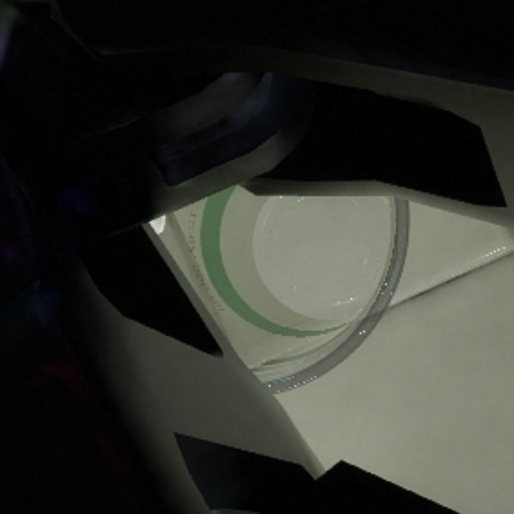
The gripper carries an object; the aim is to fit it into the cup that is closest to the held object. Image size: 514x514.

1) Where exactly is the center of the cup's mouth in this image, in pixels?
[221, 213]
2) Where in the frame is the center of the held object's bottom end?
[156, 234]
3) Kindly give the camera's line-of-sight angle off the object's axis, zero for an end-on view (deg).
24
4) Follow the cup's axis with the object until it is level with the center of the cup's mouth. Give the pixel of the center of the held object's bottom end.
[210, 245]
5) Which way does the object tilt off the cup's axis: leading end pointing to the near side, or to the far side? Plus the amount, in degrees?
Can't tell exactly from this view: probably between 24 deg to the near side and 6 deg to the far side. A closer look or another angle would help.
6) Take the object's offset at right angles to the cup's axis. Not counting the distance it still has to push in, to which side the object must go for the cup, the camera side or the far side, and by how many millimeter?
To the camera side, 1.1 mm.
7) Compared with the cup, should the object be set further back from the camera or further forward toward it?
Further forward
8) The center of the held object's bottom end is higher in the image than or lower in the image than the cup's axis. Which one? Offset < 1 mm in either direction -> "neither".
lower
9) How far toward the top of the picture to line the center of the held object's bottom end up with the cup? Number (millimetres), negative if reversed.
+9.0
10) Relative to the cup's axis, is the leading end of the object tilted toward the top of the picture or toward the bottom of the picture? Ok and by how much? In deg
Unclear from this view: somewhere between 18 deg up and 11 deg down. A closer look or another angle would help.
